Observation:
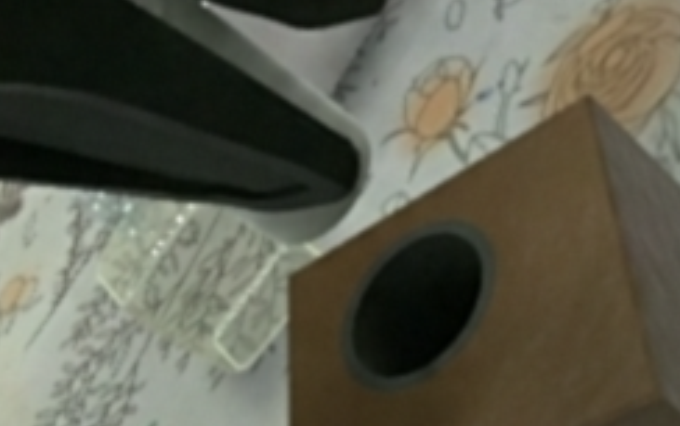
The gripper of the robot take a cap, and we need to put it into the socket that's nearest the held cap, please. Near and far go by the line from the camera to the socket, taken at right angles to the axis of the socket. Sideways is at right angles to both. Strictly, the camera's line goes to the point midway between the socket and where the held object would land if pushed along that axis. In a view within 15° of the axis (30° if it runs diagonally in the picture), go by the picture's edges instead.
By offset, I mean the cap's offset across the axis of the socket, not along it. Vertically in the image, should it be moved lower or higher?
Lower
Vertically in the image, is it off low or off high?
High
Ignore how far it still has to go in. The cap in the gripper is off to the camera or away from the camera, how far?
Away from the camera, 6 mm.
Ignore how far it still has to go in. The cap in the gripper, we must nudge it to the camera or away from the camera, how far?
To the camera, 6 mm.
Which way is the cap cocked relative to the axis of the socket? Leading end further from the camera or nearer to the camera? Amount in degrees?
Further, 6°
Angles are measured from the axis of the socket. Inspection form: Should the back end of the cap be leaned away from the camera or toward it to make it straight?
The back end should be leaned 6° away from the camera.
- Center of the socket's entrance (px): (415, 303)
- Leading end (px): (317, 182)
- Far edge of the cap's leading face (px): (282, 156)
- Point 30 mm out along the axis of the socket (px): (221, 154)
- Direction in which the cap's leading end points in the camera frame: [0.68, 0.42, 0.61]
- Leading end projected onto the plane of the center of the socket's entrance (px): (411, 257)
